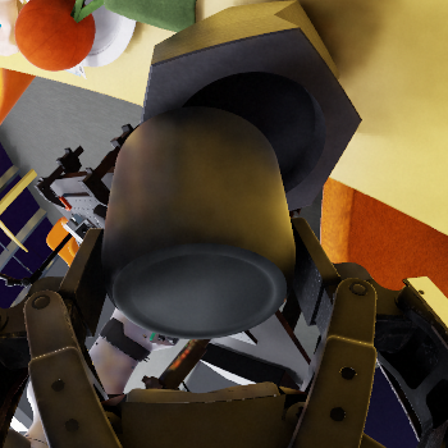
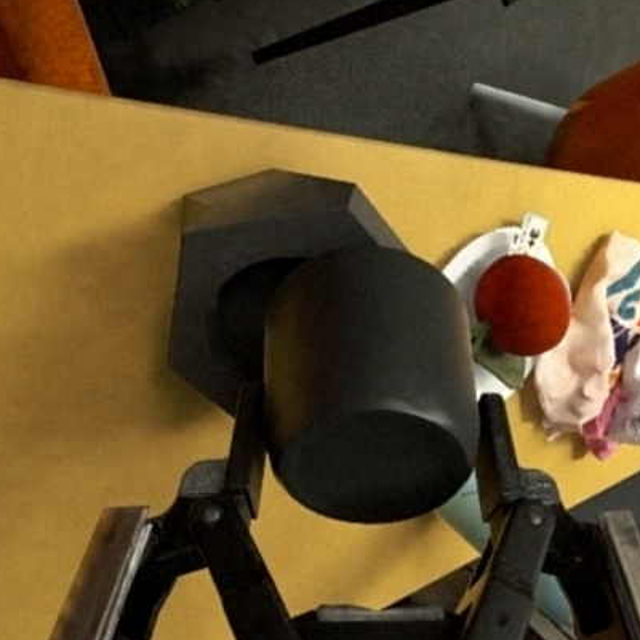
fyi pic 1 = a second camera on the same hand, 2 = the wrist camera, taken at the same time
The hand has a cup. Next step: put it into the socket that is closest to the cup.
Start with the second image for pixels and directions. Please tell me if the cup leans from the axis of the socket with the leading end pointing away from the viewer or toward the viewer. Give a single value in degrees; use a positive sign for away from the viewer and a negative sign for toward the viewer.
-6

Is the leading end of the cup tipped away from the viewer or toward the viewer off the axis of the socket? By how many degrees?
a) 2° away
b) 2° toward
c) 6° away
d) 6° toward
d

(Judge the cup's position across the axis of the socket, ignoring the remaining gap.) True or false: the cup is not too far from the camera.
True

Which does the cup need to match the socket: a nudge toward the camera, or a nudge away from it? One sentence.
It needs a nudge away from the camera.

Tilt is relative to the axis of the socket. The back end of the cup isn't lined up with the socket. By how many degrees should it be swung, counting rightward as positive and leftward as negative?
-5°

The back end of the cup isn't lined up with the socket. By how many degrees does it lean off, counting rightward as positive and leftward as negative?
+5°

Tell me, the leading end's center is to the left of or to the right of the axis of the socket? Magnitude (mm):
25.4 mm right

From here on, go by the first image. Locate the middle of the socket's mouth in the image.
[250, 148]

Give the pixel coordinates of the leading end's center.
[197, 183]

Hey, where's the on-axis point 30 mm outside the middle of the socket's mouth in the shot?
[266, 187]

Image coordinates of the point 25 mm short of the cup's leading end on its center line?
[198, 216]

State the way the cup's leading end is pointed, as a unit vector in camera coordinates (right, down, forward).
[-0.08, -0.62, 0.78]

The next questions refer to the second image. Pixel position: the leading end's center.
[368, 337]

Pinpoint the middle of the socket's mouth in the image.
[303, 348]

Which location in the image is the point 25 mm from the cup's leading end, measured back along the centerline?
[369, 377]

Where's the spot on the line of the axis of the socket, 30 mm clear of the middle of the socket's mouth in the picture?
[291, 388]

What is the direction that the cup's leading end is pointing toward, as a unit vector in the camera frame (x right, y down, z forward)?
[-0.05, -0.67, 0.74]

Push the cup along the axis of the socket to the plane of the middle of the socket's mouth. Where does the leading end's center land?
[369, 327]

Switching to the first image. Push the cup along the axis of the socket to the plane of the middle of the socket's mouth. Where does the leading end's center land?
[195, 172]

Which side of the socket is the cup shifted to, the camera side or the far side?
The far side, 5.7 mm.
